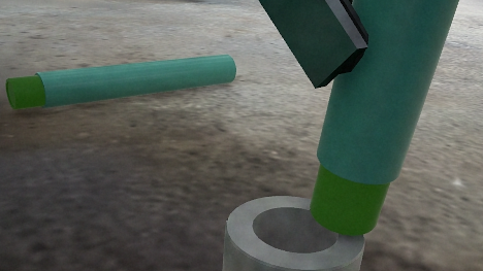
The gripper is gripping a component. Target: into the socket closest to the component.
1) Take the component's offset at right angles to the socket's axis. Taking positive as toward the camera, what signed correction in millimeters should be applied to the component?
+9.9 mm
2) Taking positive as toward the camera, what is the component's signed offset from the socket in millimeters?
-9.9 mm
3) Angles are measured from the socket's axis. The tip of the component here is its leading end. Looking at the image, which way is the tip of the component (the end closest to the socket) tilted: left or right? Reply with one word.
left
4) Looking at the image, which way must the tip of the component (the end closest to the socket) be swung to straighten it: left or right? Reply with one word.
right
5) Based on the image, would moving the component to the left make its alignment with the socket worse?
No
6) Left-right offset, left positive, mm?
-12.6 mm
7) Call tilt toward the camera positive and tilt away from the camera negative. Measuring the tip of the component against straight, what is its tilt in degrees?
-3.3°
